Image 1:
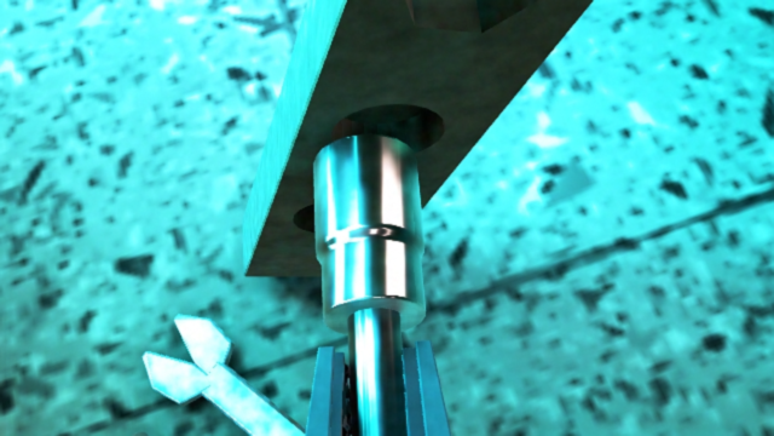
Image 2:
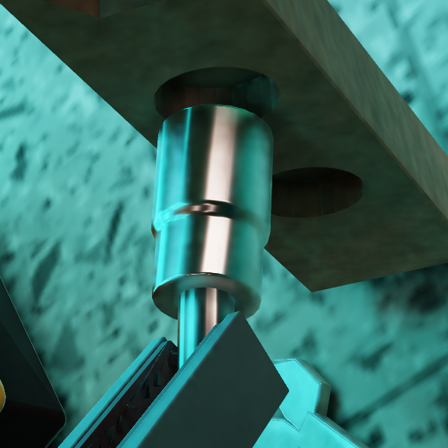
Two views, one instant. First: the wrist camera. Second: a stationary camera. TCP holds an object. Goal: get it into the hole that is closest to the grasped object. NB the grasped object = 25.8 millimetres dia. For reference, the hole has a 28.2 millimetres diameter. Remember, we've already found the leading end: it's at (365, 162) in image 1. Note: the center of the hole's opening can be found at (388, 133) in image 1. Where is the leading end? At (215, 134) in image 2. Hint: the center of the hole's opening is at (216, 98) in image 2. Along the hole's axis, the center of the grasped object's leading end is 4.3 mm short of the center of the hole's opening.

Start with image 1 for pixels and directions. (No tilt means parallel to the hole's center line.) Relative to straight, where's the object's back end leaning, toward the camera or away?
It's leaning toward the camera.
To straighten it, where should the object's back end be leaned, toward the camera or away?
It should be leaned away from the camera.
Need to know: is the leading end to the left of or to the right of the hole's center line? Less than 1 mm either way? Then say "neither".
left
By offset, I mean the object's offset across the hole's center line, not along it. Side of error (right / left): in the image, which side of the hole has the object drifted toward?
Left
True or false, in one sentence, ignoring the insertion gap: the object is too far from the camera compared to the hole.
True, it is too far from the camera.
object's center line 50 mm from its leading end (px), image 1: (376, 352)
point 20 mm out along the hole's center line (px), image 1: (395, 208)
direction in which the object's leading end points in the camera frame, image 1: [-0.07, -0.87, 0.49]
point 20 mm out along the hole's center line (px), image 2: (222, 179)
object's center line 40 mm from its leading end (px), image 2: (207, 292)
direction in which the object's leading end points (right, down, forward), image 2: [0.06, -0.82, 0.57]
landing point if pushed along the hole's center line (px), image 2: (214, 118)
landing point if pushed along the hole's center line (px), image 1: (363, 147)
